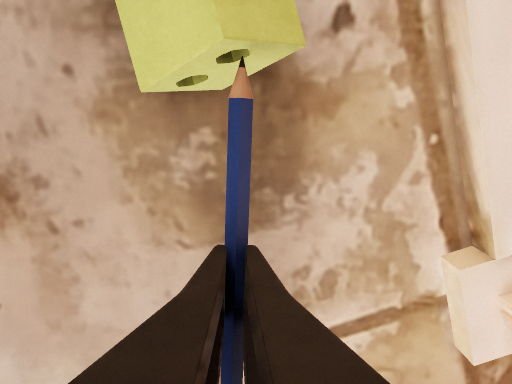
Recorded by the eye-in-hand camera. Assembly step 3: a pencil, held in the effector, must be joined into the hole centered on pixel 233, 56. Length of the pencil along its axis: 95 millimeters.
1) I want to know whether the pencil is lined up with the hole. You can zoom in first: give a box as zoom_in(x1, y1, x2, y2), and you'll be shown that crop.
zoom_in(160, 0, 360, 200)
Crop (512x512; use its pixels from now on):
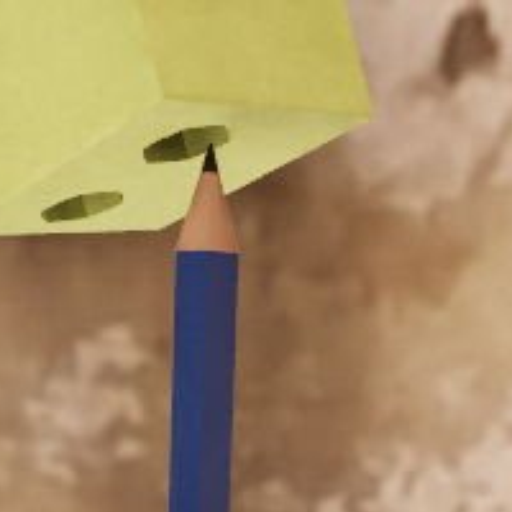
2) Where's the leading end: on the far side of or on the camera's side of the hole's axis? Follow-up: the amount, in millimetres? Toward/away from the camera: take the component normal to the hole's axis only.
camera's side, 7.0 mm
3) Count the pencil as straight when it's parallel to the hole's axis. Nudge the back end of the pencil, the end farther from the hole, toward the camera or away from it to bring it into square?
Toward the camera
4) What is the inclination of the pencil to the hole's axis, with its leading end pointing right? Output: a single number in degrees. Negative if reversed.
17.5
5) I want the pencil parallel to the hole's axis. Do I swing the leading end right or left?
left
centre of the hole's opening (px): [188, 144]
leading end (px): [210, 143]
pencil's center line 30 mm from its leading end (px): [201, 435]
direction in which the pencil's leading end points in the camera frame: [0.04, -0.99, -0.14]
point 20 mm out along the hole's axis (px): [236, 322]
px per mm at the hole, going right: 9.2
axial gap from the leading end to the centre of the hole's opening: 2.6 mm
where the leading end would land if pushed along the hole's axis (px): [204, 118]
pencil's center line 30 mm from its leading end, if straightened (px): [287, 426]
